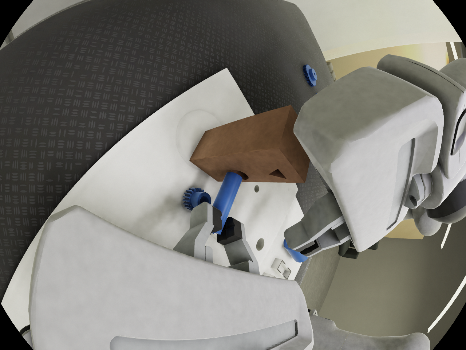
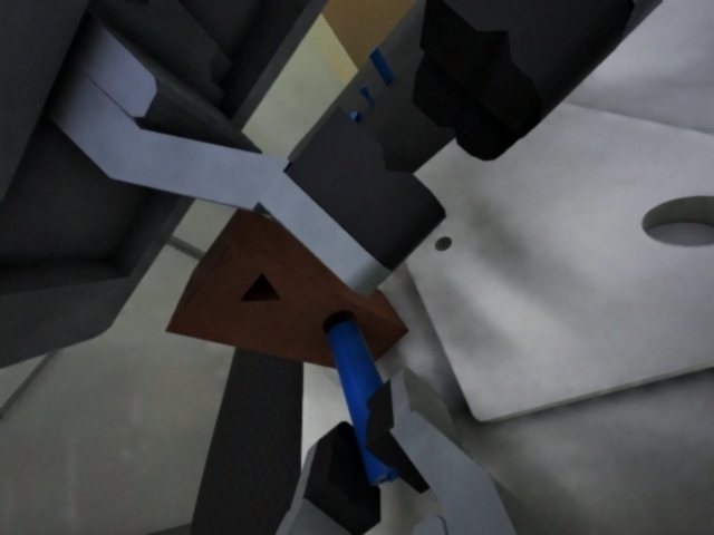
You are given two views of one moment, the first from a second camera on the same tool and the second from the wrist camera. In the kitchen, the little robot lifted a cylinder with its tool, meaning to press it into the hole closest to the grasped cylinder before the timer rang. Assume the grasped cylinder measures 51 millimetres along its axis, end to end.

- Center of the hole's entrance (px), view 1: (239, 175)
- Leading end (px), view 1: (234, 175)
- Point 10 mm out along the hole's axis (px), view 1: (235, 185)
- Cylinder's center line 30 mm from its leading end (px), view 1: (221, 208)
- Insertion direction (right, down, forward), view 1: [0.36, -0.86, 0.36]
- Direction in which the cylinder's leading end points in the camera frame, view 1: [0.36, -0.86, 0.37]
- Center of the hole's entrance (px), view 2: (340, 323)
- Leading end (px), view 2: (343, 331)
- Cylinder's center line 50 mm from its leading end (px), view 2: (395, 473)
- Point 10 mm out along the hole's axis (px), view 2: (347, 341)
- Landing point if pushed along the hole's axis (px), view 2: (342, 328)
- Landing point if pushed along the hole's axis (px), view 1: (235, 173)
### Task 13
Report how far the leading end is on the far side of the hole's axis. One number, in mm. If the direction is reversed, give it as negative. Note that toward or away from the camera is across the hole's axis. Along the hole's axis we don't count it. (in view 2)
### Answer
3.9
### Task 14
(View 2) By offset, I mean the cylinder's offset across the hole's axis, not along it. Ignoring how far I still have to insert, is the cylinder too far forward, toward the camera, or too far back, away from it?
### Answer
It's too far back.
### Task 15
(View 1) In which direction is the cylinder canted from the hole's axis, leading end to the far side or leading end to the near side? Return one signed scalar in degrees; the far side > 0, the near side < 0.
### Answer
0.9
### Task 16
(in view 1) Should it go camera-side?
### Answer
Yes.
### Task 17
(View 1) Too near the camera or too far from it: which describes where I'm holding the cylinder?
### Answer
Too far from it.
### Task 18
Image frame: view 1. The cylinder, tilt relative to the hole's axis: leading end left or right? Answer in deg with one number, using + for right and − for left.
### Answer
-0.4
